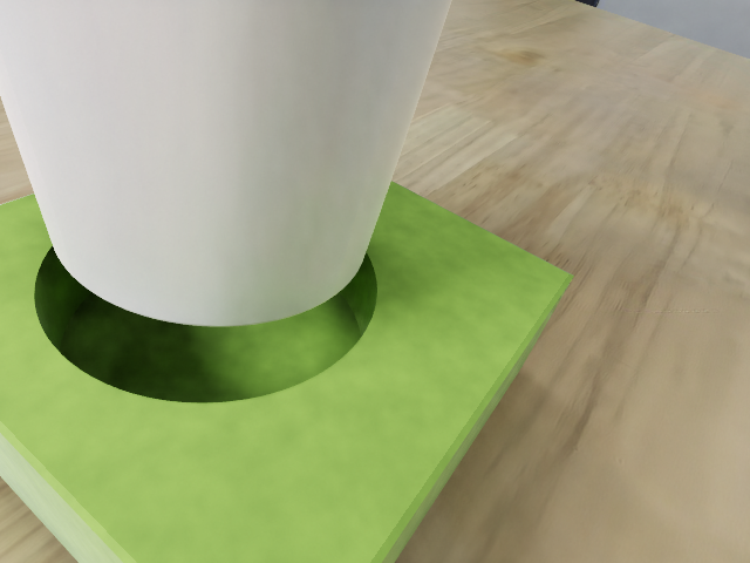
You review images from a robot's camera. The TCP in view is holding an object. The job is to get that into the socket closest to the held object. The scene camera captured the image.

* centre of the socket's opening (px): x=220, y=268
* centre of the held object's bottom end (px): x=221, y=226
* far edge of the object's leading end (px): x=219, y=156
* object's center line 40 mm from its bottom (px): x=226, y=50
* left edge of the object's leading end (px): x=55, y=219
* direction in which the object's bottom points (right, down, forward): [-0.21, 0.75, 0.62]
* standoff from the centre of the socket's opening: 5.2 mm
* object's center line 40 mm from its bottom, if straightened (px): x=218, y=51
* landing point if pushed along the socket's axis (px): x=221, y=243
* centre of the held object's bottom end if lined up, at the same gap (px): x=220, y=251
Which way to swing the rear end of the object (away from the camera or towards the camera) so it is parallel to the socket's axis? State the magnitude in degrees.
towards, 1 degree
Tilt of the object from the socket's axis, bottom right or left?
left
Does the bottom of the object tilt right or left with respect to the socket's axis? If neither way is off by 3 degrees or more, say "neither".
neither
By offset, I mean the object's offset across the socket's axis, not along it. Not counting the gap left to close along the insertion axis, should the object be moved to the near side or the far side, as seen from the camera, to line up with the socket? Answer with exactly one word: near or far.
near
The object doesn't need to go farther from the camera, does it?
No, it doesn't.
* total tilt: 2 degrees
